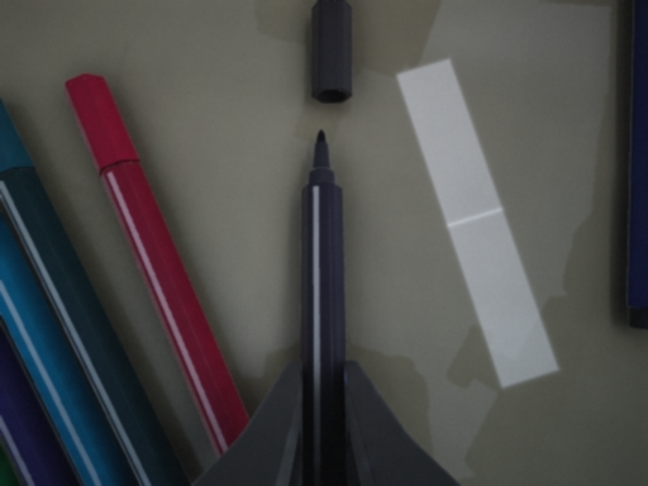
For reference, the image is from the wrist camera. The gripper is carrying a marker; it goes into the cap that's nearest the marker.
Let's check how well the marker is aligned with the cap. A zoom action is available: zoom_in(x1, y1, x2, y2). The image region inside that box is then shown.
zoom_in(210, 40, 430, 260)
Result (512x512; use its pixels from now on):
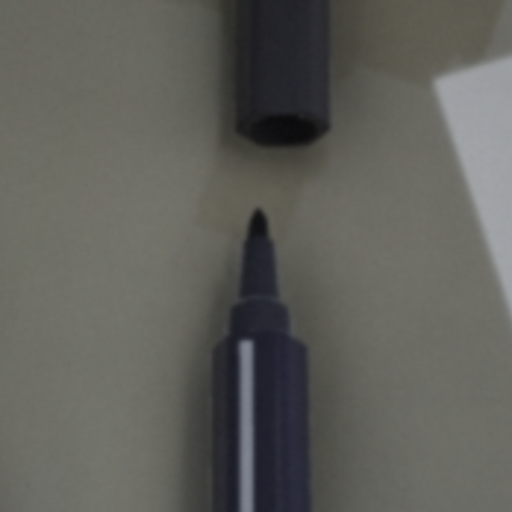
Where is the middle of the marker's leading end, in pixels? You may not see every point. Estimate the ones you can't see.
(258, 208)
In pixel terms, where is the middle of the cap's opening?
(282, 130)
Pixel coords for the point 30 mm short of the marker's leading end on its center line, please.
(260, 451)
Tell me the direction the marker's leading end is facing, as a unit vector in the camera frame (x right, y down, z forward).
[-0.01, -0.96, 0.28]
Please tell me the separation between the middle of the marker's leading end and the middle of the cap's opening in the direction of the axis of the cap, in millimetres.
9.6 mm
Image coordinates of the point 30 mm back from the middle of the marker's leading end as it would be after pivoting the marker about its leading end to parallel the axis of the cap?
(257, 461)
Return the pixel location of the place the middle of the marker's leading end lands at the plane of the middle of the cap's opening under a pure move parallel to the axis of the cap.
(258, 129)
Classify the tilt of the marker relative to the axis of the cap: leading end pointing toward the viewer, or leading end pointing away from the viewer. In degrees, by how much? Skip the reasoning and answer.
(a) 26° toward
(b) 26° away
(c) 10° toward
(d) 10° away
d
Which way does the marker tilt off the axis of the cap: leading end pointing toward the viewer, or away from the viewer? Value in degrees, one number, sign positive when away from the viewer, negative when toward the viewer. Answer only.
10
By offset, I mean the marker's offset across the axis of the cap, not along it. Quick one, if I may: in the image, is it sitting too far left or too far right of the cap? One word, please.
left
